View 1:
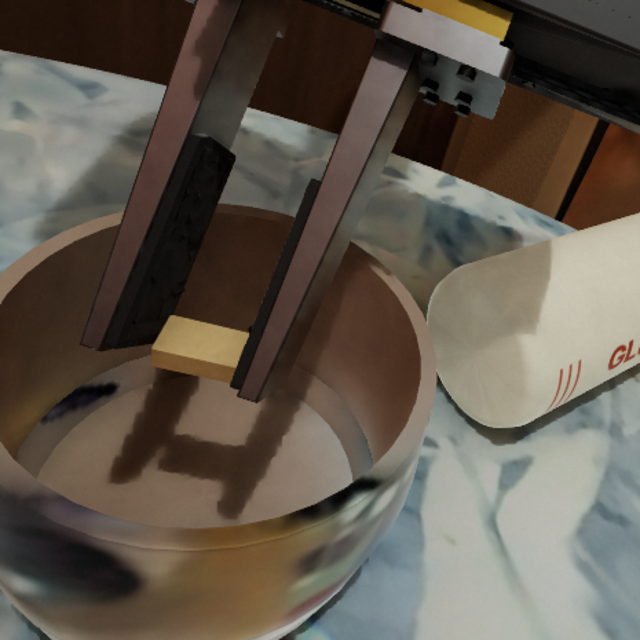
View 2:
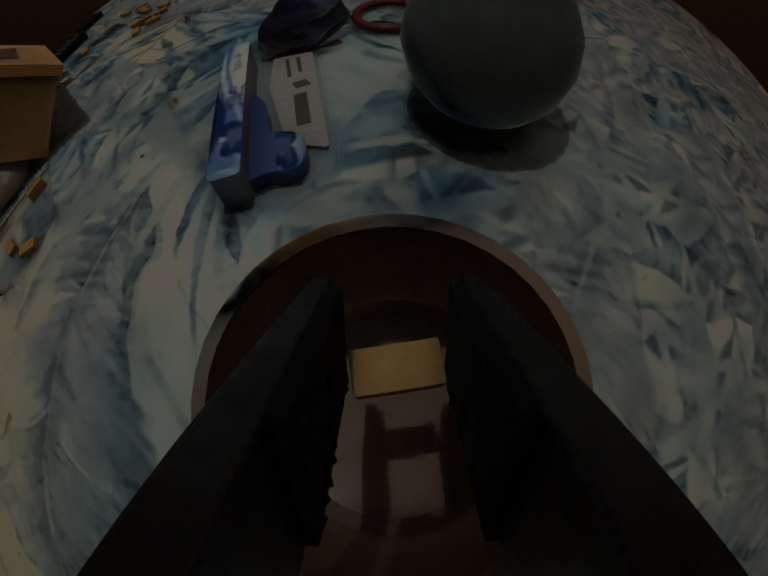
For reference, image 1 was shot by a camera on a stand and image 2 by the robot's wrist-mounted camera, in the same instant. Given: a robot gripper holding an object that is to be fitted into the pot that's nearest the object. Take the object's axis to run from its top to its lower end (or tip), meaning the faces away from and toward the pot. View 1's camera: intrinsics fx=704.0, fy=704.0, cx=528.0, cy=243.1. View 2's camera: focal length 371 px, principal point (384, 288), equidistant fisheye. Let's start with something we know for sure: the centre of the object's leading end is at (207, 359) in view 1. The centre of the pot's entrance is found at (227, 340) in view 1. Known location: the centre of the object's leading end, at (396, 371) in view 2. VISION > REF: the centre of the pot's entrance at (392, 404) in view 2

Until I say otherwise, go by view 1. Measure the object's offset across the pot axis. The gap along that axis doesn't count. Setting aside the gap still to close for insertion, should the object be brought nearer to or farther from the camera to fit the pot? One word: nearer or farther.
farther
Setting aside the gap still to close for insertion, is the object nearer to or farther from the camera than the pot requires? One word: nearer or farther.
nearer
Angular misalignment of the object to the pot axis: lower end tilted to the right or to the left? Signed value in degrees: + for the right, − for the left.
1
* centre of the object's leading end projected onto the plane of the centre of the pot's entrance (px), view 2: (396, 372)
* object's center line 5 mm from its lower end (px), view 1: (208, 344)
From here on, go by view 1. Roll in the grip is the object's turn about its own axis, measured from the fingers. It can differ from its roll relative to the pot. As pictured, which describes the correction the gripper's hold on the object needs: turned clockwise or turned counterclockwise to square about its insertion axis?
It needs to be turned clockwise.
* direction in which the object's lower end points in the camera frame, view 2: [0.02, 0.38, 0.92]
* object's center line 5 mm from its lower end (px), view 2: (397, 367)
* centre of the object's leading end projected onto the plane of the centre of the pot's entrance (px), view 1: (206, 361)
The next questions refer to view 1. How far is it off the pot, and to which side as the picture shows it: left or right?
3.7 mm to the left
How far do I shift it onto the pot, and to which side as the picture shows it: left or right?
3.7 mm to the right
